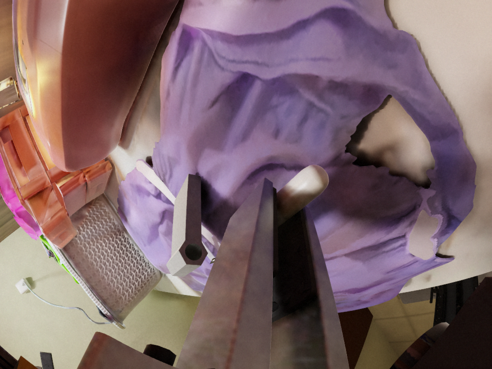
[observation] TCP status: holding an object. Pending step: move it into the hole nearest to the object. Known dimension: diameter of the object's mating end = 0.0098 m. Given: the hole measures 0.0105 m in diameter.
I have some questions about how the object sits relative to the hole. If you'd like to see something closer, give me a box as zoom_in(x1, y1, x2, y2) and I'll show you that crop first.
zoom_in(140, 220, 240, 320)
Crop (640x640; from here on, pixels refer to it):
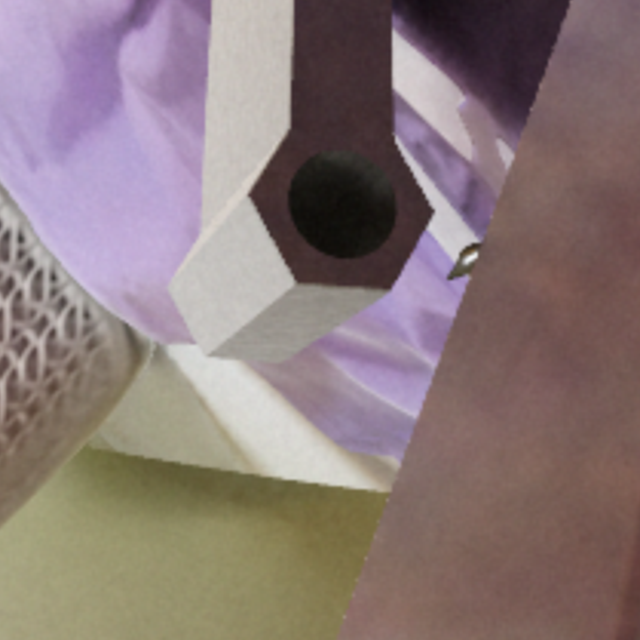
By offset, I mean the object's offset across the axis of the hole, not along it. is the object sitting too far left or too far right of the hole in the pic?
too far right
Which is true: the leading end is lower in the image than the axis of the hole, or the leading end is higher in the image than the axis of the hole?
Lower
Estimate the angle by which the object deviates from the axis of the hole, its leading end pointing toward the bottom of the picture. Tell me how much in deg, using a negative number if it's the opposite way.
7
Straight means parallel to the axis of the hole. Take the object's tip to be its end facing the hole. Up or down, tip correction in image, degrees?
Up 7°
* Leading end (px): [447, 279]
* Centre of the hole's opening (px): [343, 203]
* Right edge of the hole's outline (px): [396, 213]
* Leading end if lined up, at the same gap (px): [351, 196]
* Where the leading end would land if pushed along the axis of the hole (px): [437, 285]
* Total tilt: 9°
